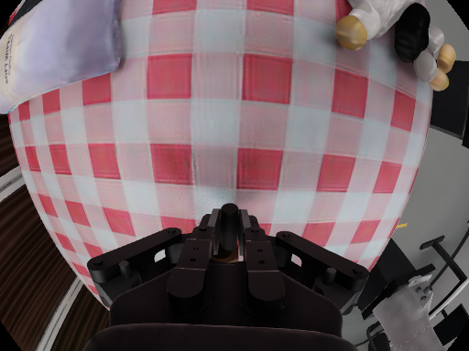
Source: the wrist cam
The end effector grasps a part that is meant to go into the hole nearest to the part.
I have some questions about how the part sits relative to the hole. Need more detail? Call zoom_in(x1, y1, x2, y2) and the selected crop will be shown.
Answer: zoom_in(190, 170, 290, 270)
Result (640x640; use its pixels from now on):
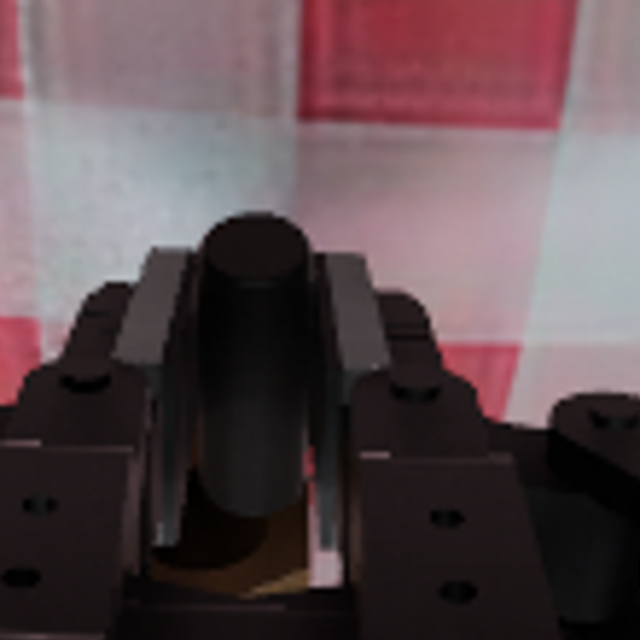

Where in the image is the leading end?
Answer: (253, 475)

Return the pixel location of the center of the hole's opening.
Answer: (200, 517)

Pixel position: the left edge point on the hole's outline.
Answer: (128, 517)

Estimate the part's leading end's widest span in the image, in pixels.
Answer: 106 px

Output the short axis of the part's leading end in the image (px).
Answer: 80 px

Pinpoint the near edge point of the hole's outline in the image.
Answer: (200, 571)

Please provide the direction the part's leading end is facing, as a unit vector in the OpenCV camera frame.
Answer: [-0.02, 0.87, 0.50]

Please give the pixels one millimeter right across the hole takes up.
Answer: 7.0

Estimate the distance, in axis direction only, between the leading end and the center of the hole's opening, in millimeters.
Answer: 5 mm

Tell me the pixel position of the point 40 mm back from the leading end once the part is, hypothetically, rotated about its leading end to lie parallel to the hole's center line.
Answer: (254, 242)

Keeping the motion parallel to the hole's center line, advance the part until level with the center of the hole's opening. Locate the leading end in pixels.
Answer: (253, 501)

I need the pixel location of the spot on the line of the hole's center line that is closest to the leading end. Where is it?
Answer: (199, 491)

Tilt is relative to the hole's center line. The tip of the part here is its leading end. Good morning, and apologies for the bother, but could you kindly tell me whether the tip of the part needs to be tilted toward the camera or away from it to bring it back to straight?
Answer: Toward

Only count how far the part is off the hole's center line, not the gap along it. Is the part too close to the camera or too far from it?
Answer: Too far

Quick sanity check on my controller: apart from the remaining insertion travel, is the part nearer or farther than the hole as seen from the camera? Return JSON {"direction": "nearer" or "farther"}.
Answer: {"direction": "farther"}
